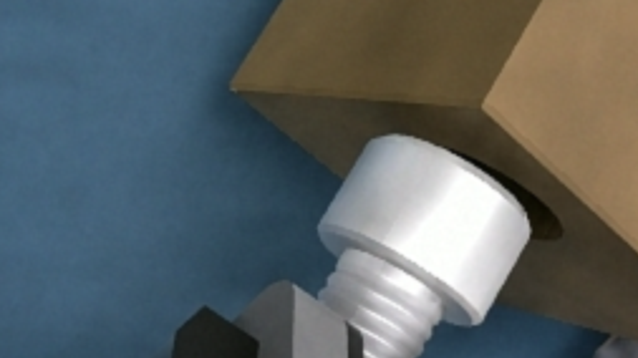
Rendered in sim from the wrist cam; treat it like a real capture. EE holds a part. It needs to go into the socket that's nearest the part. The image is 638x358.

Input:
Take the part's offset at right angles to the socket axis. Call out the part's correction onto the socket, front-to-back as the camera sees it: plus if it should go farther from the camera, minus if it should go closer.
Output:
+8.9 mm
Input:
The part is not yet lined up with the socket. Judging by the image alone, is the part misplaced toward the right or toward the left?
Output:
Toward the left
